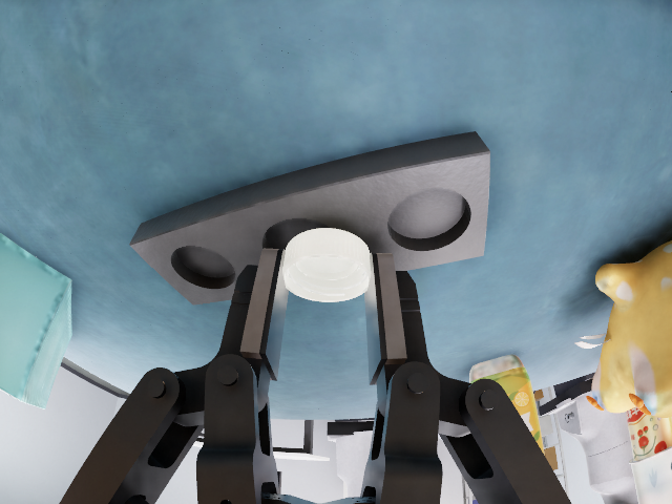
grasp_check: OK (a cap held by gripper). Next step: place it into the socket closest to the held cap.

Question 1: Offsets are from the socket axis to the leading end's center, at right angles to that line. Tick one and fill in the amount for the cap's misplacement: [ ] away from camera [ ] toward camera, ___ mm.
Toward camera, 5.2 mm
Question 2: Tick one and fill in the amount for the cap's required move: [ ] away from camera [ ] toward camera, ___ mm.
Away from camera, 5.2 mm
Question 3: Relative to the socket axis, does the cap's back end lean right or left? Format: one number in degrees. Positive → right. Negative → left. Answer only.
0
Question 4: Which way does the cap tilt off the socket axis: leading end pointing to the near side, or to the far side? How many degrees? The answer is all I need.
near side, 4°
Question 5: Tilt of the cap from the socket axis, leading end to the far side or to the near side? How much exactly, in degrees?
near side, 4°
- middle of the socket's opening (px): (302, 248)
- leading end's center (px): (327, 254)
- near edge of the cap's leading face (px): (331, 226)
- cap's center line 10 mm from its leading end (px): (326, 279)
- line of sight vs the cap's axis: 54°
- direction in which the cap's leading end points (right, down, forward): [0.02, -0.80, 0.60]
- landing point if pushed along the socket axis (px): (328, 240)
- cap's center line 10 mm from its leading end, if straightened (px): (326, 277)
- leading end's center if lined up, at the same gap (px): (300, 261)
